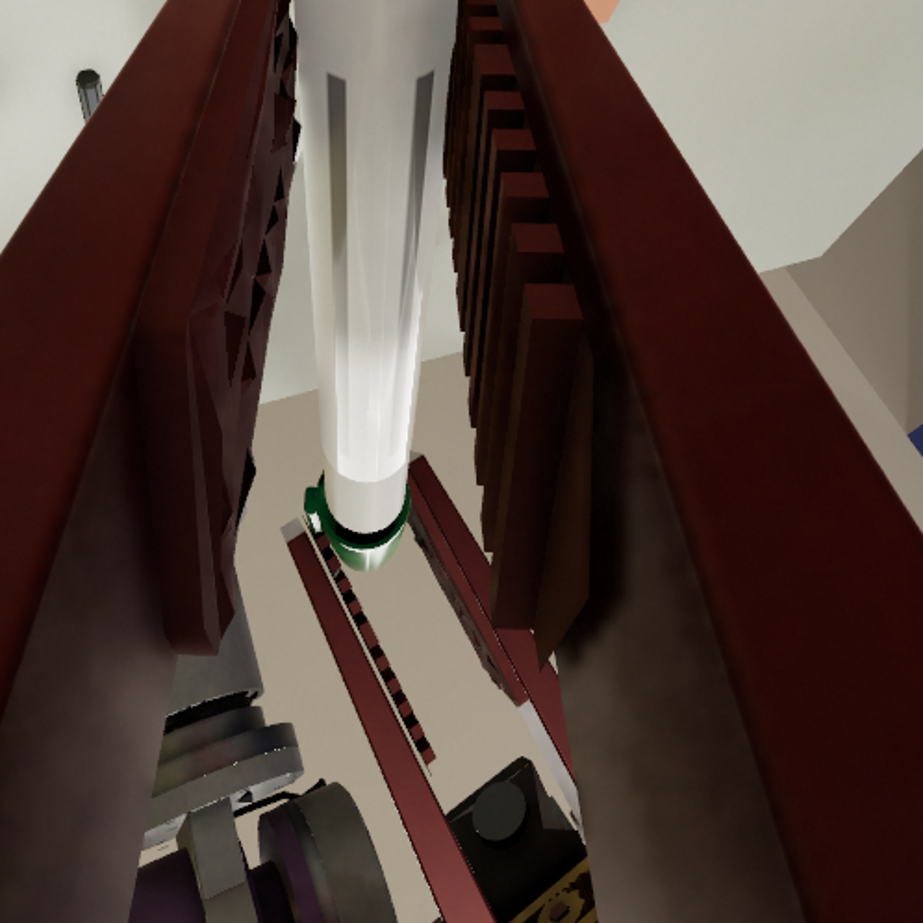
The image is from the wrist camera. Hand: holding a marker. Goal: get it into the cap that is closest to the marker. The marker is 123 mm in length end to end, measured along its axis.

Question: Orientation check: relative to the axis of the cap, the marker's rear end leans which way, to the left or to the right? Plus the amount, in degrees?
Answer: right, 1°
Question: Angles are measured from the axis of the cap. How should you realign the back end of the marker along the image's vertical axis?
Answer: Tilt it down
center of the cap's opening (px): x=362, y=496
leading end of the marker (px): x=365, y=491
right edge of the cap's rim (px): x=405, y=496
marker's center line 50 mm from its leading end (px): x=368, y=354
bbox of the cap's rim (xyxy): [320, 451, 405, 544]
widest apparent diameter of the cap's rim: 93 px
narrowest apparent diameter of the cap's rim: 84 px
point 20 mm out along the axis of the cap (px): x=361, y=472
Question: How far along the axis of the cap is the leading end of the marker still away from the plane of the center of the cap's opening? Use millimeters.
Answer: Can't tell exactly from nearly end-on: roughly 0 to 8 mm. A side view would help.
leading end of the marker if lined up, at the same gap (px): x=362, y=494
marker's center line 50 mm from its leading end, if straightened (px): x=360, y=416
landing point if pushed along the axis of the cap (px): x=365, y=493
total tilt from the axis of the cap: 9°
